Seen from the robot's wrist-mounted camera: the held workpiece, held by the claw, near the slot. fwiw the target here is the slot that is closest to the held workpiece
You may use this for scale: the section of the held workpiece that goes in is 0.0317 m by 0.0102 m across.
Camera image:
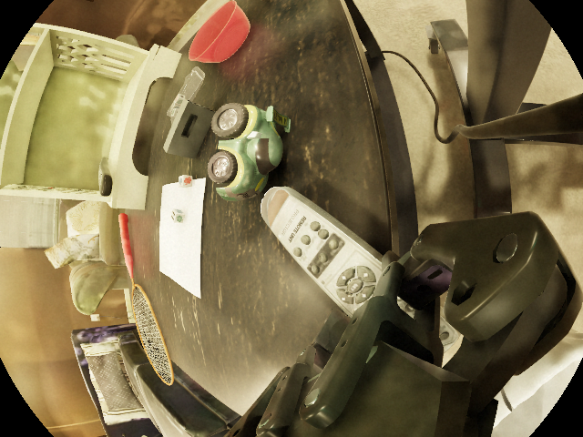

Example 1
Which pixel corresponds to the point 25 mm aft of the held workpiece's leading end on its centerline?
(289, 216)
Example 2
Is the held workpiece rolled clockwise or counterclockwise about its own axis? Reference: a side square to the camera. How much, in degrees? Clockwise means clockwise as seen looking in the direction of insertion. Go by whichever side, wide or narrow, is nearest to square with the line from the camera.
30° counterclockwise
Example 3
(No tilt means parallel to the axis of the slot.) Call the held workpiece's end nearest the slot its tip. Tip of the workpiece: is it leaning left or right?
Left.
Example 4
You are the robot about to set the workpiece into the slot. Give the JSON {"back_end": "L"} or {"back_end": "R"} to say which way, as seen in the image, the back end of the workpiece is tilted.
{"back_end": "R"}
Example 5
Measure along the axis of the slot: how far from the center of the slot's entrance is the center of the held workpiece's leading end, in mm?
Can't tell exactly from this far: about 172 to 205 mm. A closer look would help.
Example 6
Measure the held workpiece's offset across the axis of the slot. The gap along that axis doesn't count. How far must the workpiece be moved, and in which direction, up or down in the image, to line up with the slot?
3 mm up
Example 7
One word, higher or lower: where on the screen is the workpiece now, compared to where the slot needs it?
lower
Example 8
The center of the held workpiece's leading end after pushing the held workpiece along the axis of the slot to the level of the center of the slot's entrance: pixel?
(190, 127)
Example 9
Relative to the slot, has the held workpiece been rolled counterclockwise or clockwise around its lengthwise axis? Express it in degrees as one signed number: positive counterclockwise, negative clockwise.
10
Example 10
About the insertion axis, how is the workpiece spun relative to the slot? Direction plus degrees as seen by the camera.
CCW 10°
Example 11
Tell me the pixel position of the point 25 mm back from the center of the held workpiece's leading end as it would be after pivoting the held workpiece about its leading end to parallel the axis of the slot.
(287, 215)
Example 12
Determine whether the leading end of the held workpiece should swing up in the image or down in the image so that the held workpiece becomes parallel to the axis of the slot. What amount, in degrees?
7° down
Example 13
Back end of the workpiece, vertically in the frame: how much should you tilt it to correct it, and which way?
7°, up
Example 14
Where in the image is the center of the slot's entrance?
(189, 126)
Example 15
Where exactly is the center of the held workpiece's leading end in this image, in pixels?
(267, 196)
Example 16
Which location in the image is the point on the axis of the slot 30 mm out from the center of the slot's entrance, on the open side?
(196, 132)
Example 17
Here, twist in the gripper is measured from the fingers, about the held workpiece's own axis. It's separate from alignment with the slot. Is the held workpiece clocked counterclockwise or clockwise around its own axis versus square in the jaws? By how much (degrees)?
9° counterclockwise
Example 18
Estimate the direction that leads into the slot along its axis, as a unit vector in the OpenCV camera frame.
[-0.64, -0.58, 0.50]
